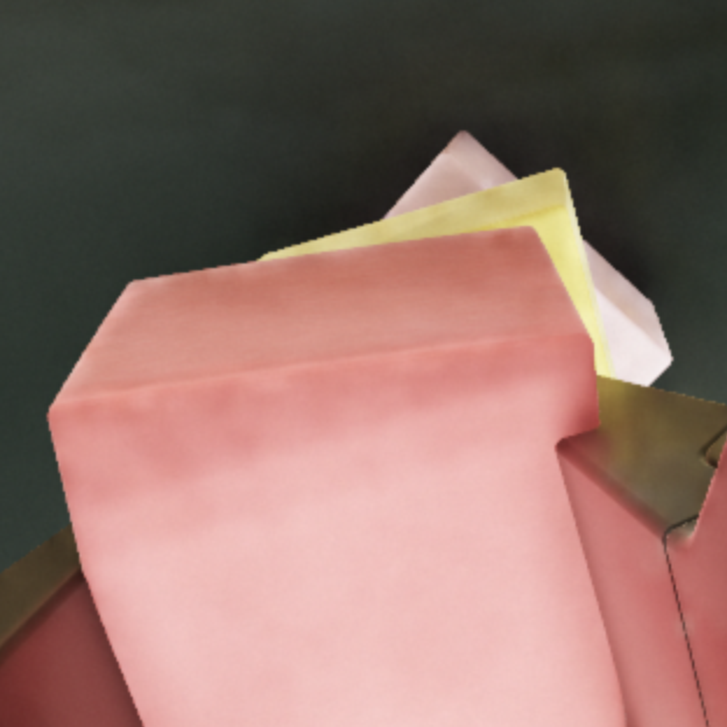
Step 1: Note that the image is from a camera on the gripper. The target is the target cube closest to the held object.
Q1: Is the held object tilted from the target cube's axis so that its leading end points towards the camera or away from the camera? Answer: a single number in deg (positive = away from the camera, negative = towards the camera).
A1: -2

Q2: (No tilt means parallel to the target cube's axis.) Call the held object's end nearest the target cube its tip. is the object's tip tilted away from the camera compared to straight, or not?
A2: no

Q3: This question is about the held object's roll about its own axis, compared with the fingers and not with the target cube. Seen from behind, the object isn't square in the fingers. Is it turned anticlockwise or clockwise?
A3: clockwise

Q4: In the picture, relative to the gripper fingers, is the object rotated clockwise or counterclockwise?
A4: It's rotated clockwise.

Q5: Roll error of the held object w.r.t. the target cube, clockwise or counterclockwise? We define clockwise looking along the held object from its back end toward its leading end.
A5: clockwise

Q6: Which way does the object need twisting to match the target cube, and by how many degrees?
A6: Counterclockwise, 9°

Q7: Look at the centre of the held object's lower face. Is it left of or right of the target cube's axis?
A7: left

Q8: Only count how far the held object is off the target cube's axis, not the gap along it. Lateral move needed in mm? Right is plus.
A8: 5.6 mm

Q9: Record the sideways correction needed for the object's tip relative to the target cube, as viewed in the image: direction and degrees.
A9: Right, 8°

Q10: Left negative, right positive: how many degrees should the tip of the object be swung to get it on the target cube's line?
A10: 8°
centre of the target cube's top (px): (425, 441)
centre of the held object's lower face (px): (356, 448)
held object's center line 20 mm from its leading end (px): (355, 539)
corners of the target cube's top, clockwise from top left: (187, 310), (566, 200), (662, 571), (301, 654)
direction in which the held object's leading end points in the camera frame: [0.02, -0.38, 0.93]
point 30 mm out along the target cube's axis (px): (391, 551)
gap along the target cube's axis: 3.9 mm
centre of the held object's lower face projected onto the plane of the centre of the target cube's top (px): (362, 437)
